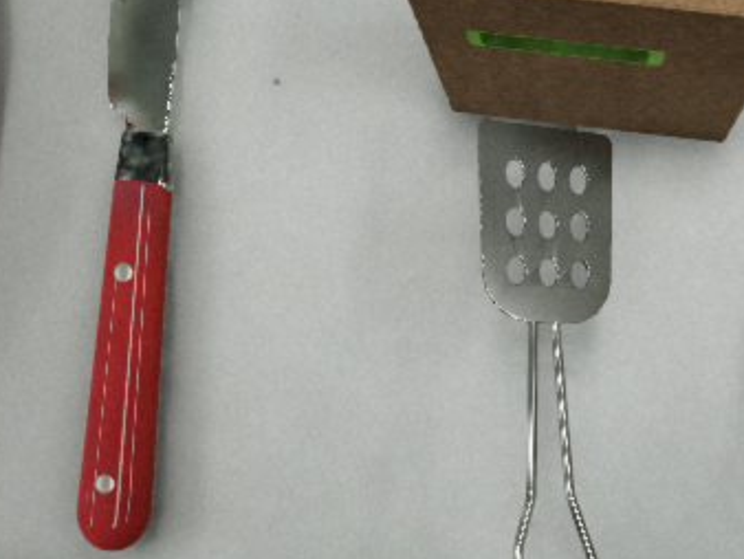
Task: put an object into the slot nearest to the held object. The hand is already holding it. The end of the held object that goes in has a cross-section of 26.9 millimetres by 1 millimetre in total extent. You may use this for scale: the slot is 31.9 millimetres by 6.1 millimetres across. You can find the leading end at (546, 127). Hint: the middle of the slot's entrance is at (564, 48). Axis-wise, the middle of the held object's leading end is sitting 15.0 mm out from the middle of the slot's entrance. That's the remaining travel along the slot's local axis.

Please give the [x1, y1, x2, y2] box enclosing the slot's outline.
[478, 32, 651, 63]
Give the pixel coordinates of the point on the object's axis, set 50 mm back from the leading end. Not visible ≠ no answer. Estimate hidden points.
(549, 393)
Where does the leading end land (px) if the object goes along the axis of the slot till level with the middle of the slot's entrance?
(556, 47)
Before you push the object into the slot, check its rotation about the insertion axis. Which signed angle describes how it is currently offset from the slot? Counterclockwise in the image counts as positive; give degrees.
-22°
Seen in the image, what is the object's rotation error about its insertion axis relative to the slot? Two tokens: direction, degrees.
clockwise 22
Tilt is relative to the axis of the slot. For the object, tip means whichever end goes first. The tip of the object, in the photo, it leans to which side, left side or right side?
left
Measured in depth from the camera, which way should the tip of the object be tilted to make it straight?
Toward the camera
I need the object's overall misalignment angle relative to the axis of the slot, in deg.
10°
